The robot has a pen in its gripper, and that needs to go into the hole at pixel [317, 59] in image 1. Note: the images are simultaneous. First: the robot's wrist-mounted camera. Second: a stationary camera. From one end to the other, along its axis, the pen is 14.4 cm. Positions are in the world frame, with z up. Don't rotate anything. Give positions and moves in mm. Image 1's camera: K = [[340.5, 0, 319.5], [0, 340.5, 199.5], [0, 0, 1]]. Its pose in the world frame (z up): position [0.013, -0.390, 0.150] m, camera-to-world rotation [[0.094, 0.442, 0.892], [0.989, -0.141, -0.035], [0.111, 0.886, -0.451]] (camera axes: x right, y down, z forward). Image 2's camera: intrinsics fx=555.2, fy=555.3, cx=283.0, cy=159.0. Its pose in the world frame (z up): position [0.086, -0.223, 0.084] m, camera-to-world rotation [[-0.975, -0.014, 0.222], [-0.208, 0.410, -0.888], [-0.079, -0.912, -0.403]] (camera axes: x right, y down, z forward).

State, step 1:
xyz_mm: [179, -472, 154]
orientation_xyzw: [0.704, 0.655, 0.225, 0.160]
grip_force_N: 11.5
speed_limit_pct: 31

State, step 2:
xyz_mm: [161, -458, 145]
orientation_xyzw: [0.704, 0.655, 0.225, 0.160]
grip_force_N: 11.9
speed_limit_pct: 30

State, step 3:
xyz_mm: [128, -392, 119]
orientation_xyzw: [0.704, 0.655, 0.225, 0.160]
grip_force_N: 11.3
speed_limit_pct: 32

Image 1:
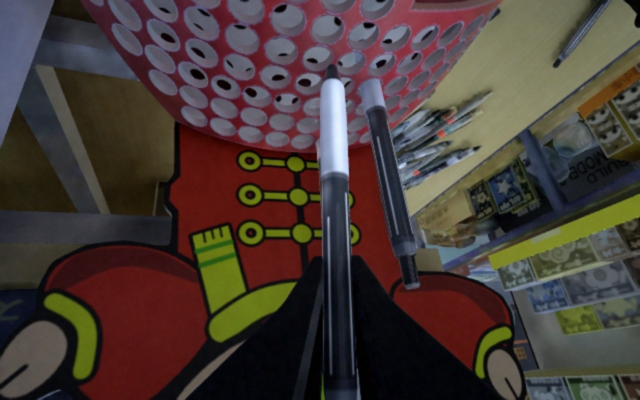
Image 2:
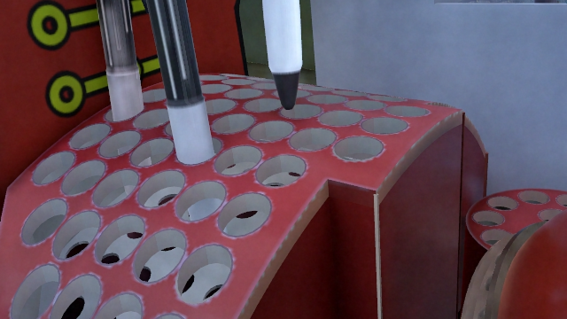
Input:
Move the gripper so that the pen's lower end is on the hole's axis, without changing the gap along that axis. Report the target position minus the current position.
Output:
[-2, -6, 0]
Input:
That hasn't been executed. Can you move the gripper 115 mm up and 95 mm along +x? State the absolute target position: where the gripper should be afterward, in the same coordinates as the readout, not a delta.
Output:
[223, -392, 234]
